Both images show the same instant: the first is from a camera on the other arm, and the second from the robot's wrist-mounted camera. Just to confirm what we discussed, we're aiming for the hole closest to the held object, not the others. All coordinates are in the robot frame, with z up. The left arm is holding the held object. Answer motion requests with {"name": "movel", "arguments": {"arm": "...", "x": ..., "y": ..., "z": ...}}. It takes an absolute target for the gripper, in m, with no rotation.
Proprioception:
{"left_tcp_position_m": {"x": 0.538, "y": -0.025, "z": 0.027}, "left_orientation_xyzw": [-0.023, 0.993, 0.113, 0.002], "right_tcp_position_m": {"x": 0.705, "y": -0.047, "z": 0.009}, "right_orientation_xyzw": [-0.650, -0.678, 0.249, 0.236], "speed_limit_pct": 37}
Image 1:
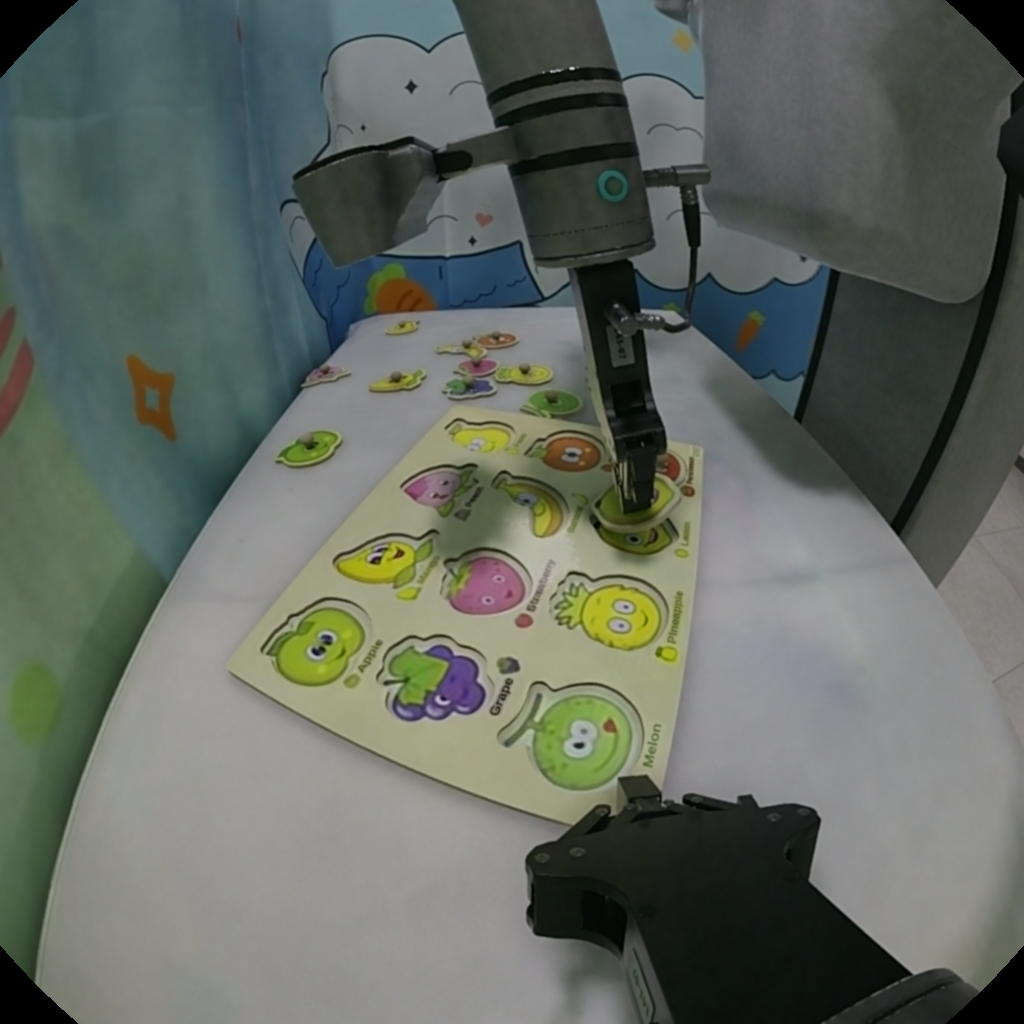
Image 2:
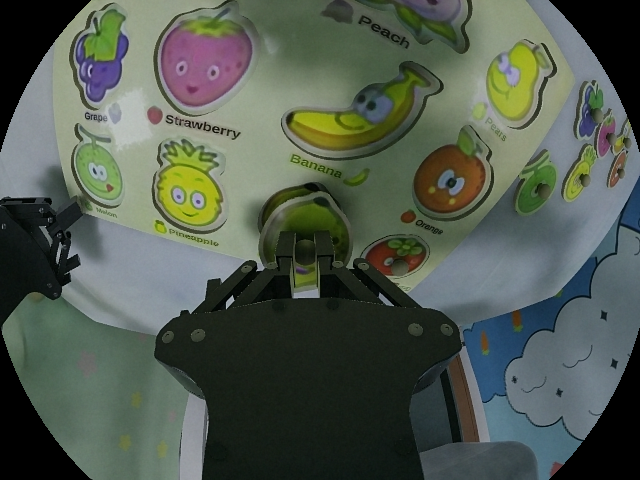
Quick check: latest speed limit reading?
37%
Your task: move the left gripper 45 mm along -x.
{"name": "movel", "arguments": {"arm": "left", "x": 0.493, "y": -0.025, "z": 0.027}}
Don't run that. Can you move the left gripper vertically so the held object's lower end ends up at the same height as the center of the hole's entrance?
{"name": "movel", "arguments": {"arm": "left", "x": 0.538, "y": -0.025, "z": 0.011}}
